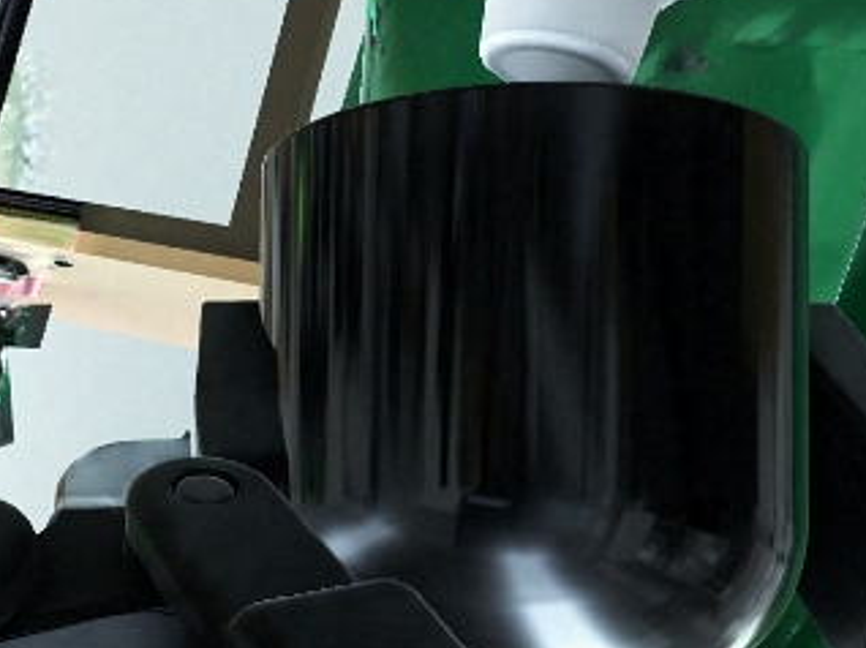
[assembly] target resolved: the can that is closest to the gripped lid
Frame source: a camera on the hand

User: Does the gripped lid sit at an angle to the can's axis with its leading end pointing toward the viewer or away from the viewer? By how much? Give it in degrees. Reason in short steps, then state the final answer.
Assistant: If it were straight, the gripped lid would be seen about 74° from end-on
It's seen about 73° from end-on
Its back end leans 74 - 73 = 1° toward the viewer, so its leading end points away from the viewer
So: 1° away
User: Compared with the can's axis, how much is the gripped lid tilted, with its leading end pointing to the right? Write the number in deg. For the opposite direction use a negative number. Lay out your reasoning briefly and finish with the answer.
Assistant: Leading end at x=526, y=174
30 mm back along its center line: x=523, y=469
If it were straight, that would be at x=455, y=461
The difference has a component of 67.8 px to the right
At about 10.31 px/mm, that's 67.8 / 10.31 = 6.6 mm
Its back end leans asin(6.6 / 30) = 13° that way, so its leading end points to the left
So: -13
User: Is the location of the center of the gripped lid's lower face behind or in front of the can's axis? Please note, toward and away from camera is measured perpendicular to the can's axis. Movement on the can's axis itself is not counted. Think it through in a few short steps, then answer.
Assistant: Leading end at x=526, y=174, can at x=553, y=72
Gap along the axis ≈ 10.3 mm
Pushed straight on, it lands at x=549, y=77
Its miss has a component of 5.5 px away from the viewer
Scale that way ≈ 3.44 px/mm
Offset = 5.5 / 3.44 = 1.6 mm
So: Behind
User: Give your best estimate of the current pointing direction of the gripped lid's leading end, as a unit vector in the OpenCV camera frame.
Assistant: [0.04, -0.99, 0.15]
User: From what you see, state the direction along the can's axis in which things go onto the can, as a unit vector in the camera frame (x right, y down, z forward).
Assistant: [0.25, -0.96, 0.09]
